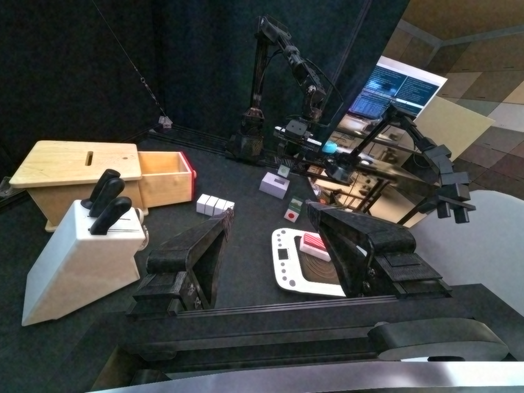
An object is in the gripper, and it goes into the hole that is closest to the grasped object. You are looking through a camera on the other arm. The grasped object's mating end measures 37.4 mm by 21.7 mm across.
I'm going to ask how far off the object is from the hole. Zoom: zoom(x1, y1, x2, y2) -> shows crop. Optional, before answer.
zoom(240, 110, 340, 210)
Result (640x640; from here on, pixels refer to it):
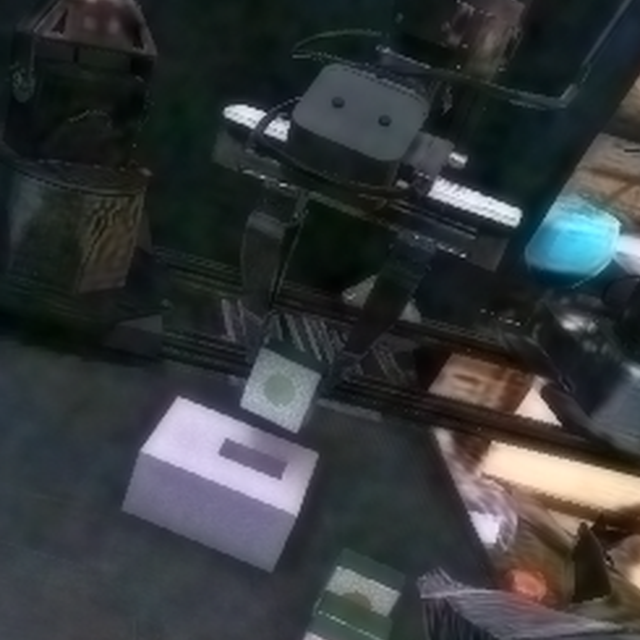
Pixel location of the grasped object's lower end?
x=273, y=415
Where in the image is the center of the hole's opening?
x=252, y=458
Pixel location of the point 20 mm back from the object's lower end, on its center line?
x=286, y=384
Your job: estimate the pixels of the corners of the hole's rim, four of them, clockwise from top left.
x=225, y=437, x=287, y=462, x=280, y=480, x=216, y=454
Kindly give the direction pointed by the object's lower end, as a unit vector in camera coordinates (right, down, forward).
[-0.28, 0.79, 0.55]
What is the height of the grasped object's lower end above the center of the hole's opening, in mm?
29.0
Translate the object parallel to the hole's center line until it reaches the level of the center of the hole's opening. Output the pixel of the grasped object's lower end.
x=256, y=457
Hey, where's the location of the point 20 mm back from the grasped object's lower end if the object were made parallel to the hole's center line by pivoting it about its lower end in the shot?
x=286, y=384
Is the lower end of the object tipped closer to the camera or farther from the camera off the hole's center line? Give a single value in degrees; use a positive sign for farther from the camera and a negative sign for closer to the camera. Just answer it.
-1
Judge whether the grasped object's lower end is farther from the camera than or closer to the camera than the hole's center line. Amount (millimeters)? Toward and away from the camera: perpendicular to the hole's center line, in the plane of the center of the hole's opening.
Unclear from this view: somewhere between 5.0 mm closer and 9.0 mm farther. A closer look or another angle would help.
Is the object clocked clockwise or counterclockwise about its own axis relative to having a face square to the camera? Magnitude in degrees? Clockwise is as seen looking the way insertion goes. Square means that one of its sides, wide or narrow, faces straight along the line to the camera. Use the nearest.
10 degrees clockwise
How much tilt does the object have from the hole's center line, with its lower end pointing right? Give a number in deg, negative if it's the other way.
0
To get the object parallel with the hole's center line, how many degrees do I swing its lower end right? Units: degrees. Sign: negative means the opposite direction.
0
